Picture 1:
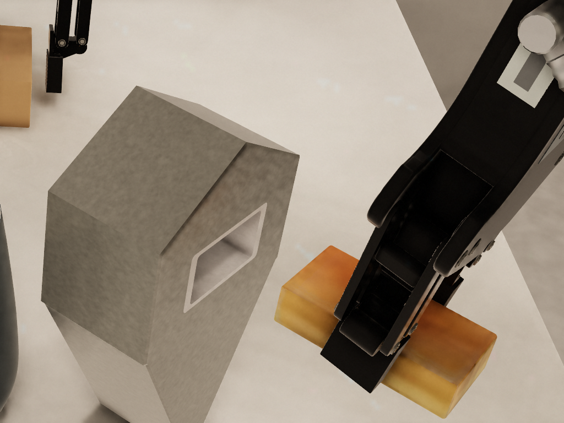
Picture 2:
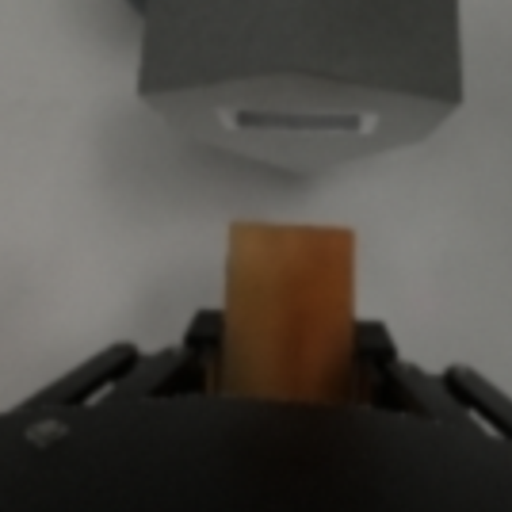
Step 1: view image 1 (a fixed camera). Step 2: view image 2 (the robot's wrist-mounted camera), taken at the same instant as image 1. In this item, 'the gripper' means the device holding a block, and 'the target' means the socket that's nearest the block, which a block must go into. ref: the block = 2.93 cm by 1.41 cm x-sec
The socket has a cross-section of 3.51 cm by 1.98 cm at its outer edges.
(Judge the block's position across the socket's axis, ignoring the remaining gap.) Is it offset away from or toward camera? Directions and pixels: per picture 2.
Toward

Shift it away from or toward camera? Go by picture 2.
Away
